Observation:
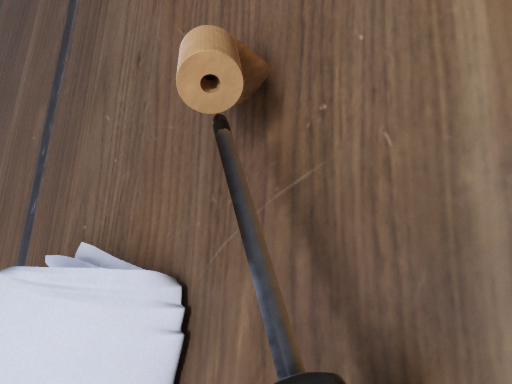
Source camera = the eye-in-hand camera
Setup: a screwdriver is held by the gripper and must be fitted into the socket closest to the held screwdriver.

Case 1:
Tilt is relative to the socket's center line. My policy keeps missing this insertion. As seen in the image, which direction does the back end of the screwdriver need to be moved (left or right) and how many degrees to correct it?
Left, 7 degrees
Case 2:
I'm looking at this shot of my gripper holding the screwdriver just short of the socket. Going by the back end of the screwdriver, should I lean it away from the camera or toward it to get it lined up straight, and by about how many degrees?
Toward the camera, 7°
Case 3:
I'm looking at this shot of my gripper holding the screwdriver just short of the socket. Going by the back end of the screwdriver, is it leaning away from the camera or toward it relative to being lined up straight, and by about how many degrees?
Away from the camera, 7°
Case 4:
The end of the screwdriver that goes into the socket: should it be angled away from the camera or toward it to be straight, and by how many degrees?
Away from the camera, 7°
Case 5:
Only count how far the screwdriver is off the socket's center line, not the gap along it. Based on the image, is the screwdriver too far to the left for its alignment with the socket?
No
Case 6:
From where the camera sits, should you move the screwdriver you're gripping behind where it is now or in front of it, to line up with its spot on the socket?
In front
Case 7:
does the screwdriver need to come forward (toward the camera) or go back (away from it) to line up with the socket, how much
forward, 9 mm
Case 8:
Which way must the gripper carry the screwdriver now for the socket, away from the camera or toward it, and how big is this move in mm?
Toward the camera, 9 mm.
